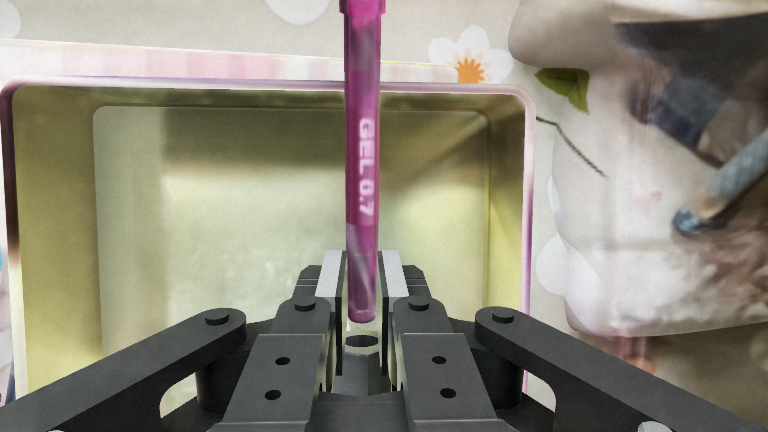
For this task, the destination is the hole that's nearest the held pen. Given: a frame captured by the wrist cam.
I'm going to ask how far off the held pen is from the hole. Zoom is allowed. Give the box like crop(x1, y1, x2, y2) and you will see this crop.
crop(270, 210, 460, 400)
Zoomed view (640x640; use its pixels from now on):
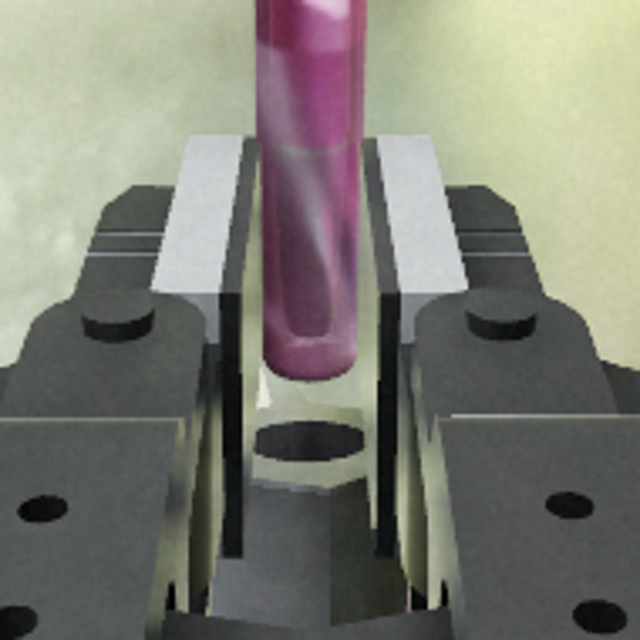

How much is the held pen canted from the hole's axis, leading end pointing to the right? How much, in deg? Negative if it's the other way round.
0

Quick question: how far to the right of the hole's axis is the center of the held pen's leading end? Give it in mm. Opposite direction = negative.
+0.2

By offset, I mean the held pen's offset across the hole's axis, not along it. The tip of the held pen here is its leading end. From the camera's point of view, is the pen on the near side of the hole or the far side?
The far side.

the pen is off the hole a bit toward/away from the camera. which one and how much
away, 1.9 mm

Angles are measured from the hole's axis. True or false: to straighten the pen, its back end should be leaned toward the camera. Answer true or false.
false

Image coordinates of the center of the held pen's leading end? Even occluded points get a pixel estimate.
(309, 365)

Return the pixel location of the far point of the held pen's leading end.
(309, 340)

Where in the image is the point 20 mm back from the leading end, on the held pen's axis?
(310, 175)

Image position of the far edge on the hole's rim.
(307, 420)

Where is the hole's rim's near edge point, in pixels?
(307, 462)

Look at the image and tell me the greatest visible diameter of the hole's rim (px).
124

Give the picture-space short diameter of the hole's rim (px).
41

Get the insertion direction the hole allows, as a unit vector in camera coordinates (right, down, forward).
[0.00, 1.00, 0.08]

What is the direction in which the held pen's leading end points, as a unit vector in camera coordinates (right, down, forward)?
[-0.02, 0.95, 0.32]

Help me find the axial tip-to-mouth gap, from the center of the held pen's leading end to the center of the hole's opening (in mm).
6.9

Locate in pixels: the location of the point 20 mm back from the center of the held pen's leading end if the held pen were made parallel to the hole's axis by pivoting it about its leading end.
(309, 160)

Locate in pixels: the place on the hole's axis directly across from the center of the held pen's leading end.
(307, 370)
